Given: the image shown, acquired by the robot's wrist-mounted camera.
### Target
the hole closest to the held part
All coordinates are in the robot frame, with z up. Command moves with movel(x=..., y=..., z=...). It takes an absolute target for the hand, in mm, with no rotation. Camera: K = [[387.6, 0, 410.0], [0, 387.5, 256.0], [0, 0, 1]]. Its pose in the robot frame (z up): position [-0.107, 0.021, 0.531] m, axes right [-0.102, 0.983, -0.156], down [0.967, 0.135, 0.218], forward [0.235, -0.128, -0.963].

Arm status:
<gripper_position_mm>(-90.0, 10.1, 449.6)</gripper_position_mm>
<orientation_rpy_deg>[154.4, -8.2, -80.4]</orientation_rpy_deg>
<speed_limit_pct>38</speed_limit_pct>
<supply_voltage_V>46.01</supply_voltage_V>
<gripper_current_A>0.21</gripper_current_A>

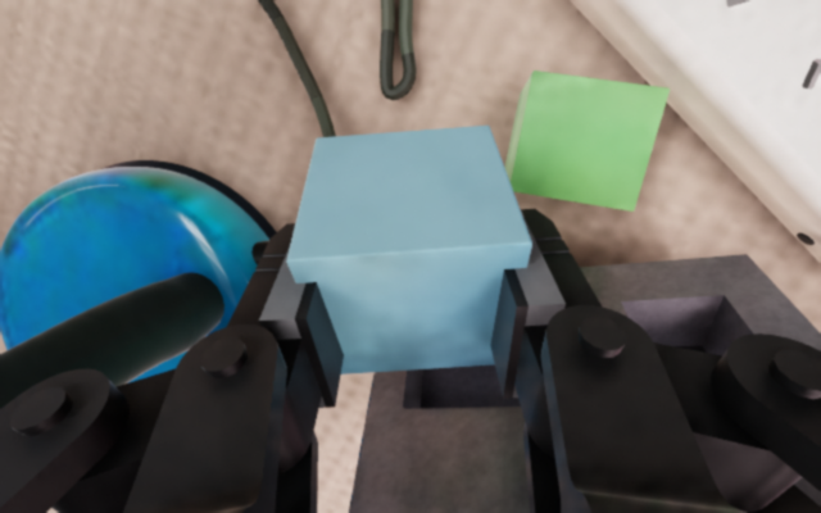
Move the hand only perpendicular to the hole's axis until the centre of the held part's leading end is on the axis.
movel(x=-94.4, y=22.0, z=446.4)
